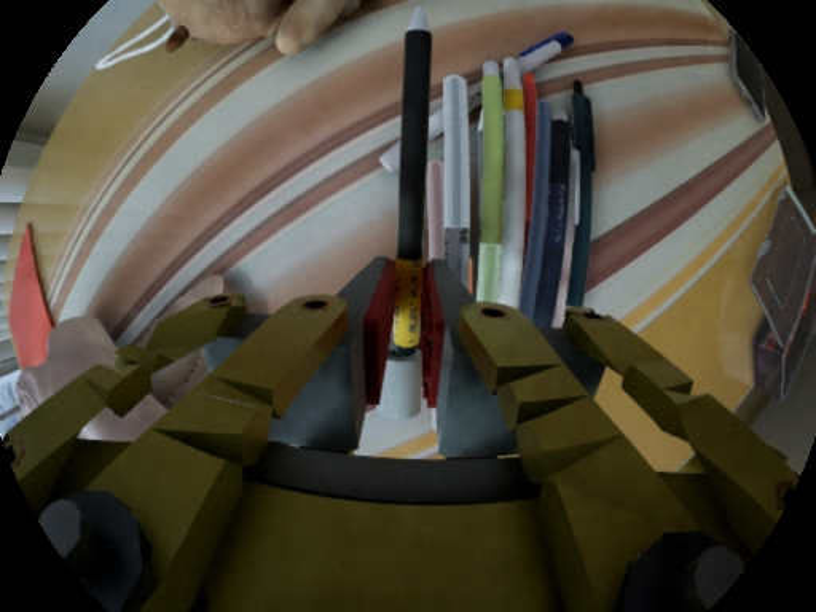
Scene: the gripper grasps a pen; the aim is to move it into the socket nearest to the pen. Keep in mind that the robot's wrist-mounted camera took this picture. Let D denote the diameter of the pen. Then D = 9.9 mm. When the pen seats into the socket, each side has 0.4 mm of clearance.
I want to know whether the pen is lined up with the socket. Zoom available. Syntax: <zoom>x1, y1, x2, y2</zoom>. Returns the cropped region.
<zoom>310, 250, 470, 410</zoom>
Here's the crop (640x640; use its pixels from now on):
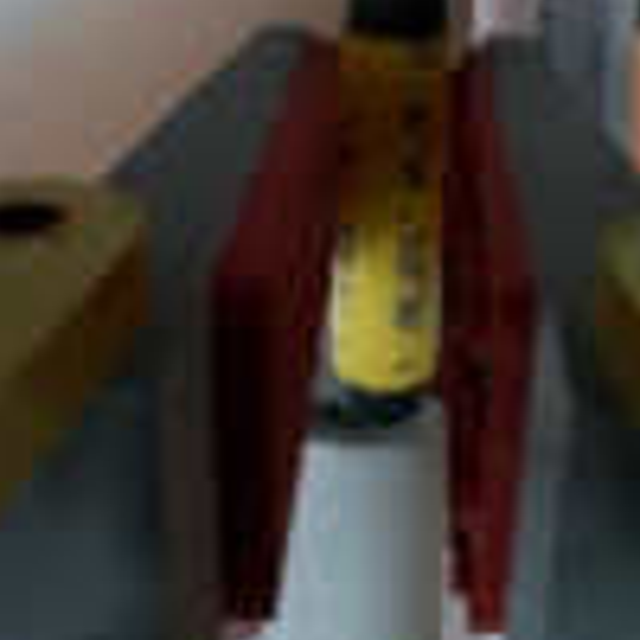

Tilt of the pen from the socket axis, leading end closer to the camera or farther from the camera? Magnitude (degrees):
Farther, 16°

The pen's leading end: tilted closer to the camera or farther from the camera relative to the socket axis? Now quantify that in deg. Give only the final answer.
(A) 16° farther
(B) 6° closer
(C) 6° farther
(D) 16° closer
A
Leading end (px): (382, 408)
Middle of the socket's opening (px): (359, 414)
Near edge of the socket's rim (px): (358, 431)
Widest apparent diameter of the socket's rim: 104 px
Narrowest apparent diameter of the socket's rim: 33 px
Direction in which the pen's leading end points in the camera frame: [-0.04, 0.90, 0.43]
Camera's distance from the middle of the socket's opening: 12.5 cm
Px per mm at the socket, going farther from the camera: 3.1
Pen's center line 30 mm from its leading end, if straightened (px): (393, 117)
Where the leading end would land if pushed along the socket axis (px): (381, 420)
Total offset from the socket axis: 2.9 mm
